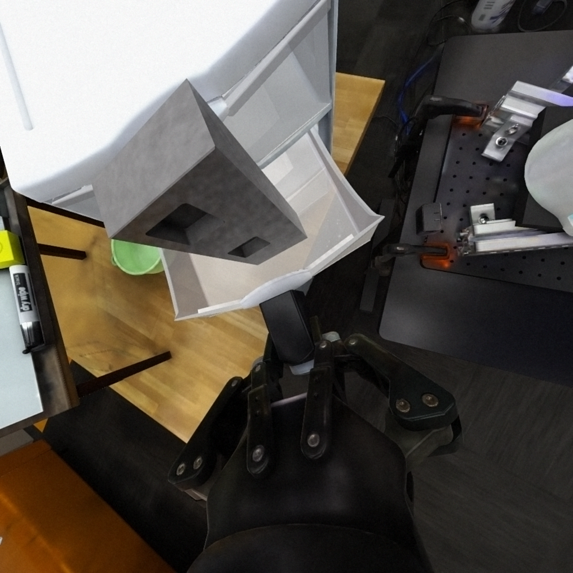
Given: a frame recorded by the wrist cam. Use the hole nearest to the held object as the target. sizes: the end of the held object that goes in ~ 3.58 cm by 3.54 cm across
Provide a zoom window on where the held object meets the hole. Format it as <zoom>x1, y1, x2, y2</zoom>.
<zoom>150, 170, 380, 400</zoom>
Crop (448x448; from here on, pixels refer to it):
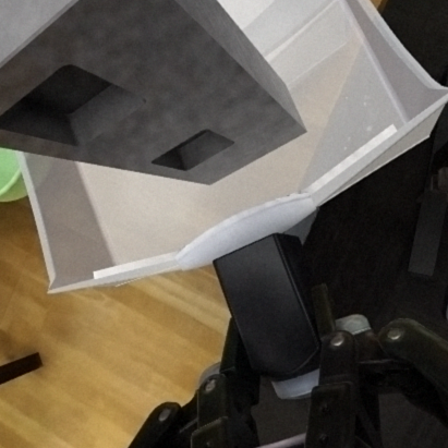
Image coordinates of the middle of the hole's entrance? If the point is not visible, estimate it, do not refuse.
(195, 152)
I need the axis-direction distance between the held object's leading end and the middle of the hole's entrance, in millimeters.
62.4 mm
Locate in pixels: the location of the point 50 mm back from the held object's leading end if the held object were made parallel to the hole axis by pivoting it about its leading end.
(298, 344)
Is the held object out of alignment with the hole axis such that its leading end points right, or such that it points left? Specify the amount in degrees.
right, 3 degrees
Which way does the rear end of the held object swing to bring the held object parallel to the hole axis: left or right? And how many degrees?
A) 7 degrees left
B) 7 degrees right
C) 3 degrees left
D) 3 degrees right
D
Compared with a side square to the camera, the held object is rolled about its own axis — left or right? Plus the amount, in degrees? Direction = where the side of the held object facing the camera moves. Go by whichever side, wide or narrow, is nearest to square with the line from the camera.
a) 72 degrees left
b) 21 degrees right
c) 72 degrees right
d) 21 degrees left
d
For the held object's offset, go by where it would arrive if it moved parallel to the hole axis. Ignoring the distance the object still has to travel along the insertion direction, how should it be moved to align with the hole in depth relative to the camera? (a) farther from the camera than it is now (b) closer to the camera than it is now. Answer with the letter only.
a
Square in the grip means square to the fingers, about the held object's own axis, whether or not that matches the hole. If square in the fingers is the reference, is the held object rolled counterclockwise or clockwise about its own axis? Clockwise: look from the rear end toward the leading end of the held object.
counterclockwise
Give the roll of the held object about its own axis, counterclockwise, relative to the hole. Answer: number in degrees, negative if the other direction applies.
0
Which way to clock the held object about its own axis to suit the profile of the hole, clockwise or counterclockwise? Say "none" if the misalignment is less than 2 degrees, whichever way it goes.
none
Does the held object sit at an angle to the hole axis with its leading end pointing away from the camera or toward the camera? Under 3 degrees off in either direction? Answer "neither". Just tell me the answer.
away
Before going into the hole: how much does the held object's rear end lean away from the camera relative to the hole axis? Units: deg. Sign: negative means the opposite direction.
-5
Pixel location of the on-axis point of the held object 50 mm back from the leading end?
(293, 348)
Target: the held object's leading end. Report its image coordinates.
(257, 247)
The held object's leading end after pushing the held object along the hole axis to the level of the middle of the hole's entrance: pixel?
(209, 135)
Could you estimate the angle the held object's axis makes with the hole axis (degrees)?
6 degrees
